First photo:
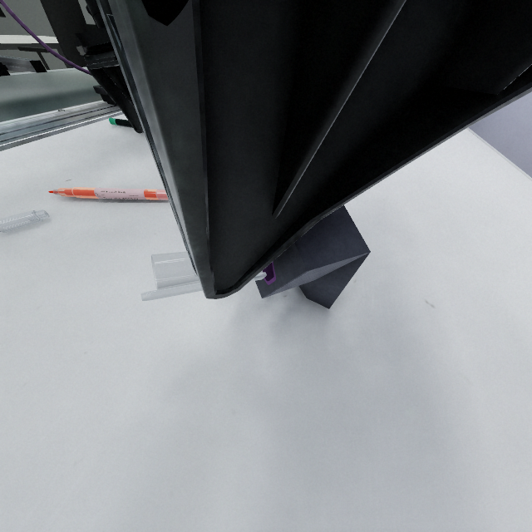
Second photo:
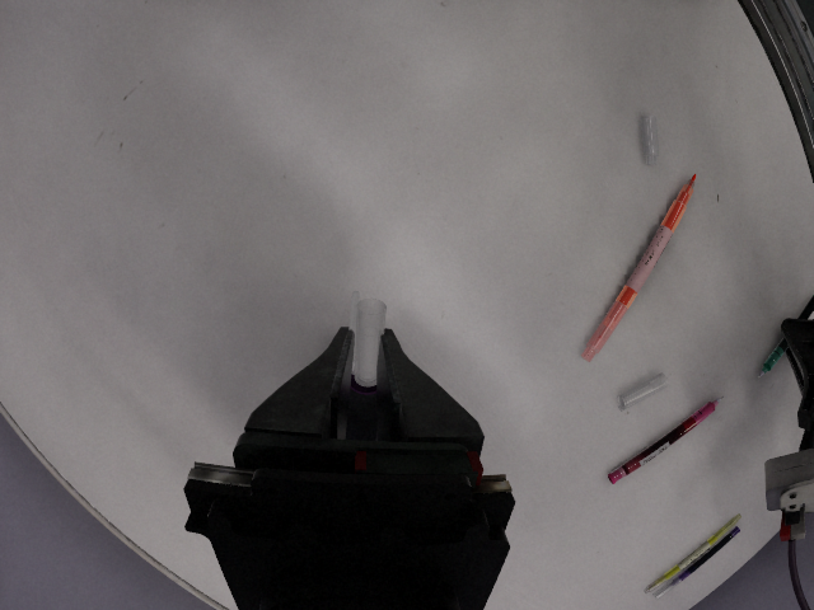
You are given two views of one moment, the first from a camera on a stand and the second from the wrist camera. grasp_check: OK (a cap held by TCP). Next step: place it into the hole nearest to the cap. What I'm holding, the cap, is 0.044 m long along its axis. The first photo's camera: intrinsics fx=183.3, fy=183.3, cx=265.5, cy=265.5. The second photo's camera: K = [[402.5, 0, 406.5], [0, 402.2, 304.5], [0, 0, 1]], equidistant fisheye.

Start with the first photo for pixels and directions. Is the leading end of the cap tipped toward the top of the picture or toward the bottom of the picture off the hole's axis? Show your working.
Leading end at (258, 261)
30 mm back along its center line: (186, 272)
If it were straight, that would be at (187, 278)
The difference has a component of 5.2 px toward the top of the picture
At about 2.84 px/mm, that's 5.2 / 2.84 = 1.8 mm
Its back end leans asin(1.8 / 30) = 3° that way, so its leading end points toward the bottom of the picture
Final answer: Down
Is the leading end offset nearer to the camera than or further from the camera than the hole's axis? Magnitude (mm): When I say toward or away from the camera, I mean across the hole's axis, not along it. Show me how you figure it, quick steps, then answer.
The first photo: leading end at (258, 261), hole at (263, 260)
The second photo: leading end at (363, 376), hole at (362, 380)
Let g be the gap along the axis, d the offset away from the first photo's camera, and s the offset downward in the first photo
s ≈ 0.0 mm
In the first photo it looks 2.1 mm out along the axis: 0.86 g + 0.52 d = 2.1
In the second photo it looks 0.5 mm across the axis (right is positive): 0.65 d - 0.76 s = 0.5
Solving: g = 2.0 mm, d = 0.8 mm
Final answer: Further, 0.8 mm
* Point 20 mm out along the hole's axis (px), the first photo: (219, 270)
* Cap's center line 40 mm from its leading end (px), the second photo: (368, 304)
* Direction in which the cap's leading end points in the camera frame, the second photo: [-0.11, 0.82, 0.55]
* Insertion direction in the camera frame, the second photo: [-0.09, 0.87, 0.49]
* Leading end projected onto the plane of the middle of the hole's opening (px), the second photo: (363, 380)
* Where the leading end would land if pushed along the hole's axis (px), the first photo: (262, 261)
